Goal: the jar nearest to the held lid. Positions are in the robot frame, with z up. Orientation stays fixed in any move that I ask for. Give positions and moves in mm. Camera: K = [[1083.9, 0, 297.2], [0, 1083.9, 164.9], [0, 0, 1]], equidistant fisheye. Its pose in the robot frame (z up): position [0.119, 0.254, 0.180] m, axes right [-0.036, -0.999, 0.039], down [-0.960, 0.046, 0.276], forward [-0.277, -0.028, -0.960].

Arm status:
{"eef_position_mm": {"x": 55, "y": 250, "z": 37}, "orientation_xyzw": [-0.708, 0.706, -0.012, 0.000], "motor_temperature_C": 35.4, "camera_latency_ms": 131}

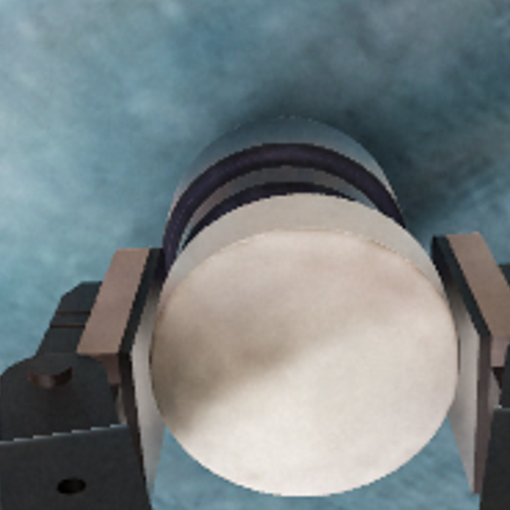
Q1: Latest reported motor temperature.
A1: 35.4 C

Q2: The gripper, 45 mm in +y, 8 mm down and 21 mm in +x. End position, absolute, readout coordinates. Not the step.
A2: {"x": 76, "y": 295, "z": 29}

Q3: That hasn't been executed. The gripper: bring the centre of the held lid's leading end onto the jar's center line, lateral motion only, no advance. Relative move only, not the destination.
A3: {"x": 0, "y": 2, "z": 0}
